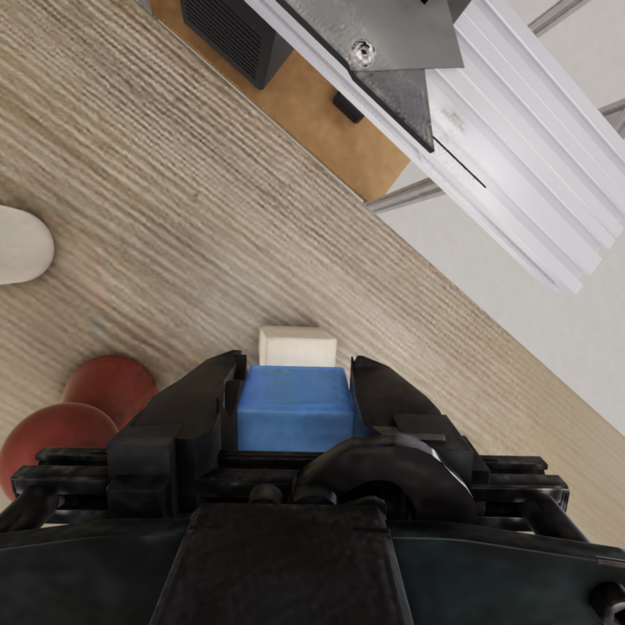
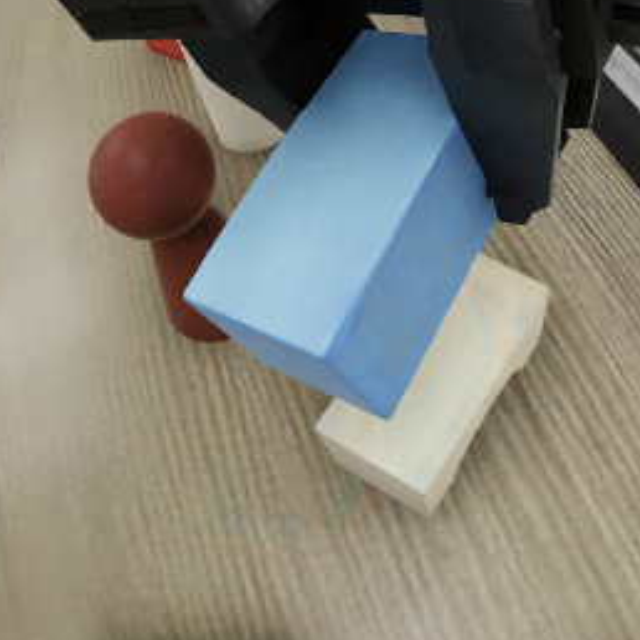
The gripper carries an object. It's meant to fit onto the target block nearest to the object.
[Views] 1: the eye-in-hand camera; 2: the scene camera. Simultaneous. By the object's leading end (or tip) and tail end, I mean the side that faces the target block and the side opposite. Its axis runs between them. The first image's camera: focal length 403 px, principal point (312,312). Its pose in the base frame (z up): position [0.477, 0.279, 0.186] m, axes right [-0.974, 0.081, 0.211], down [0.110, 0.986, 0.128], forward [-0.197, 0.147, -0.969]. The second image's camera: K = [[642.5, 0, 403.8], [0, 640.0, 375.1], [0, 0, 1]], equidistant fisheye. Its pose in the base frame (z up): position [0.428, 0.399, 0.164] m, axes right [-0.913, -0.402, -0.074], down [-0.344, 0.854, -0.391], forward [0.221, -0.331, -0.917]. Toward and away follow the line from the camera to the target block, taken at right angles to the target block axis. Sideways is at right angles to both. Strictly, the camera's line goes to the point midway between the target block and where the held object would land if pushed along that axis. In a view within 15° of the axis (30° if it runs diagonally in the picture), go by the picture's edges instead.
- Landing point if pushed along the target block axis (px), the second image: (412,339)
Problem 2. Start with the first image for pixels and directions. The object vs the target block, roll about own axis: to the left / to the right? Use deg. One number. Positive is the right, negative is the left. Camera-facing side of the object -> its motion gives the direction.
-3
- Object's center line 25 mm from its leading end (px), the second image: (349,172)
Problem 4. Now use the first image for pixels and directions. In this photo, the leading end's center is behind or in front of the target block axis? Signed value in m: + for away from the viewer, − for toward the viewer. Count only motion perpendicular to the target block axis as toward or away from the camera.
-0.0030
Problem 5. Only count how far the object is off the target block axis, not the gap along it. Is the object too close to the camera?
Yes.
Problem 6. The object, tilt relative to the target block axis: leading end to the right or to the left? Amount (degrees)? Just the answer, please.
Right, 13°
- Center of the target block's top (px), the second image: (438,353)
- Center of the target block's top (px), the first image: (297,409)
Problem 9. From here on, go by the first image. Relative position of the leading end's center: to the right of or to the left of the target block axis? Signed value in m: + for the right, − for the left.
-0.0063
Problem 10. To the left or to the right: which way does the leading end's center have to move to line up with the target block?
Right
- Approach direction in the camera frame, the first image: [-0.21, -0.13, 0.97]
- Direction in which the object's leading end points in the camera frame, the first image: [-0.01, -0.26, 0.97]
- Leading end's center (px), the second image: (400,254)
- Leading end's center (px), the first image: (295,449)
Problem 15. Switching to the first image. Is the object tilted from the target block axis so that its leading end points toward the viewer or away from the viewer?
Toward
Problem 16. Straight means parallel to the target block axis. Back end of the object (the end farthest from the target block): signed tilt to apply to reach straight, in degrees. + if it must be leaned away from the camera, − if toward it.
-3°
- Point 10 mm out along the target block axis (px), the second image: (436,334)
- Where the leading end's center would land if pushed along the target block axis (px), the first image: (280,409)
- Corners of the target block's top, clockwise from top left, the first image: (265,336), (338,338), (327,476), (257,480)
